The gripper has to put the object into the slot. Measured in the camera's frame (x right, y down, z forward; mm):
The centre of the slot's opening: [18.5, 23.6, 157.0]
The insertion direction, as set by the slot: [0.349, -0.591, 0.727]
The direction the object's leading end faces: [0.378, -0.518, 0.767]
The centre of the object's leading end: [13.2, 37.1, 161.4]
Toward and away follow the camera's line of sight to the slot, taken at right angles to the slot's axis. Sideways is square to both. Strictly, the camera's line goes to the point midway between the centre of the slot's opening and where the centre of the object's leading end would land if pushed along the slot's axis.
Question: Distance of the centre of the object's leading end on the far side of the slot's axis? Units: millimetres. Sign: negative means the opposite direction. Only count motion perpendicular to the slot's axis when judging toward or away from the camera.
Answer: 13.6
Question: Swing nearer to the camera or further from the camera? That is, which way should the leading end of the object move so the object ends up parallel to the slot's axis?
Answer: nearer
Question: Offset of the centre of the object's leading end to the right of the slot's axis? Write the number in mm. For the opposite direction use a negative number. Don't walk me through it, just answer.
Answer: -0.8
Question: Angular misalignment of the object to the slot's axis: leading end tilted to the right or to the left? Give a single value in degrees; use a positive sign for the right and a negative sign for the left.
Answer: 3
